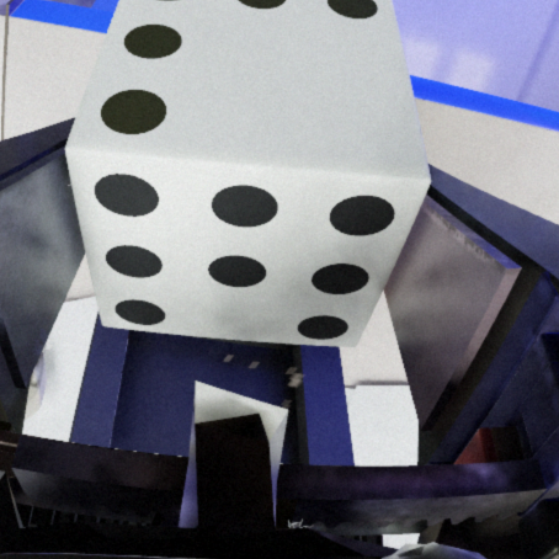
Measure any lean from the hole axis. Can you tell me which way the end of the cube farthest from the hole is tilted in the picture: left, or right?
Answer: Left
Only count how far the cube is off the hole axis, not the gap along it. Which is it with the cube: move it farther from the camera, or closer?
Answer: Move it farther from the camera, 10.1 mm.
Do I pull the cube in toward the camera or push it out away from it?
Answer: Push it out away from the camera, 10.1 mm.
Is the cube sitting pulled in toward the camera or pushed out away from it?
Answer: Pulled in toward the camera, 10.1 mm.
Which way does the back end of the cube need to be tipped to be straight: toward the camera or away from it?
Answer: The back end needs to be tipped away from the camera.
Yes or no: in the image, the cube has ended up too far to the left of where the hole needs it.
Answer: Yes
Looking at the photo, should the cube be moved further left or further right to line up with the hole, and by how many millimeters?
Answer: Further right, 6.3 mm
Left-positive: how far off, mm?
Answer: 6.3 mm
